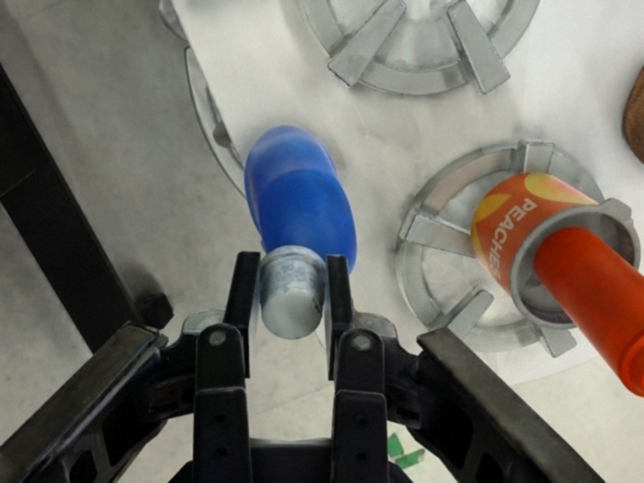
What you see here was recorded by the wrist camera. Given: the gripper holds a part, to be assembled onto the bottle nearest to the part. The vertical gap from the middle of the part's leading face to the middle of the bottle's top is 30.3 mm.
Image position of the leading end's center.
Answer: (292, 277)

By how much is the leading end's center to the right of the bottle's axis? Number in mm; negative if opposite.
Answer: -11

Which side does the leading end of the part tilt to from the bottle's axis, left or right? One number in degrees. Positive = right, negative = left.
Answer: 6.6

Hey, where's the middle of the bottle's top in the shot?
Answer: (316, 258)

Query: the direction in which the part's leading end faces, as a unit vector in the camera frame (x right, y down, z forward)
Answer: [-0.04, -0.42, 0.91]

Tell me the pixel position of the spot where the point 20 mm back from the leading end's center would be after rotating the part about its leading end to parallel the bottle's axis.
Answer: (297, 302)

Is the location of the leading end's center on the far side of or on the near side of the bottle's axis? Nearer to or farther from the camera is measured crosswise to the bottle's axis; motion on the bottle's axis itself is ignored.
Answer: near side

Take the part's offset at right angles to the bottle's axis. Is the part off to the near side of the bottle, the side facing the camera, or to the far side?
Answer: near

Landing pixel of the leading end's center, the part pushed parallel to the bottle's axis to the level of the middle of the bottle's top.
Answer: (285, 248)

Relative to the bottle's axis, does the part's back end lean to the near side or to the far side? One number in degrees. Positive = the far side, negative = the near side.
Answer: 4.1

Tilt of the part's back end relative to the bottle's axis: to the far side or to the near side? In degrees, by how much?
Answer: far side, 4.1 degrees

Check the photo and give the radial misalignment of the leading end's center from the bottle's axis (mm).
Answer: 13 mm
